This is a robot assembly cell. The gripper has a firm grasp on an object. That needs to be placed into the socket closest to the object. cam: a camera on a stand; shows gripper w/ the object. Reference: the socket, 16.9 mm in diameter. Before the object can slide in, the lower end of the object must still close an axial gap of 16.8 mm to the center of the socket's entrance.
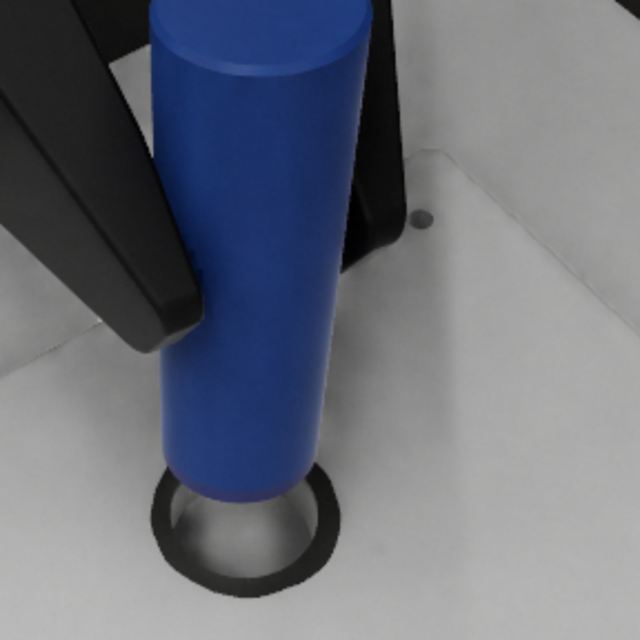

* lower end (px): [239, 444]
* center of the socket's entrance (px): [243, 512]
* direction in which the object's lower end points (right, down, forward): [0.03, 0.58, 0.82]
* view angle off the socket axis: 30 degrees
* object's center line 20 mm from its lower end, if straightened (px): [246, 324]
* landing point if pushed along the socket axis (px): [234, 523]
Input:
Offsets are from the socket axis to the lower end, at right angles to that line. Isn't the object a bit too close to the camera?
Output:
Yes
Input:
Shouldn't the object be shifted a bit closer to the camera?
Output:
No
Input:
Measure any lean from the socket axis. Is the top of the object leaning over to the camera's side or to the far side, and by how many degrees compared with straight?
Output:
To the far side, 7 degrees.
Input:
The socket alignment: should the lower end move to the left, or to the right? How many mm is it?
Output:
1.0 mm right
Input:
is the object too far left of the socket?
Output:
yes
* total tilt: 7 degrees
